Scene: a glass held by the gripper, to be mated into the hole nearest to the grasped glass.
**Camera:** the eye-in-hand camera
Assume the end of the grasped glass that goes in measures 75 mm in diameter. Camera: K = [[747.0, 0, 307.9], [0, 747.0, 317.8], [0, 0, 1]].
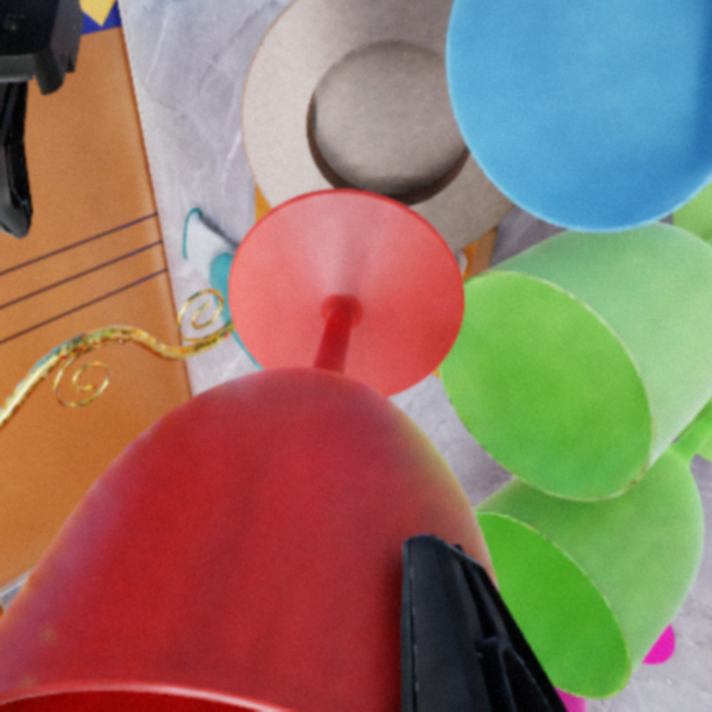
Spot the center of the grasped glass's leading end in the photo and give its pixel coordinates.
(344, 301)

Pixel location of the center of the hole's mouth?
(389, 128)

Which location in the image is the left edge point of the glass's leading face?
(229, 283)

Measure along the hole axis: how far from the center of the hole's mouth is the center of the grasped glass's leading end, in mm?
Unclear from nearly end-on: roughly 121 to 157 mm. A side view would settle it.

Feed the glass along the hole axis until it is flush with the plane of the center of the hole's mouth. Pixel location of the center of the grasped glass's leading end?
(368, 168)

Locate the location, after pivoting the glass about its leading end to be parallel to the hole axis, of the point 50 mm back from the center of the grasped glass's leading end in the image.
(328, 390)

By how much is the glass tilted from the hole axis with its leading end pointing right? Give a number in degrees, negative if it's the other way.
+1

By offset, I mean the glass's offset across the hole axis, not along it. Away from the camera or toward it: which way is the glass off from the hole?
away
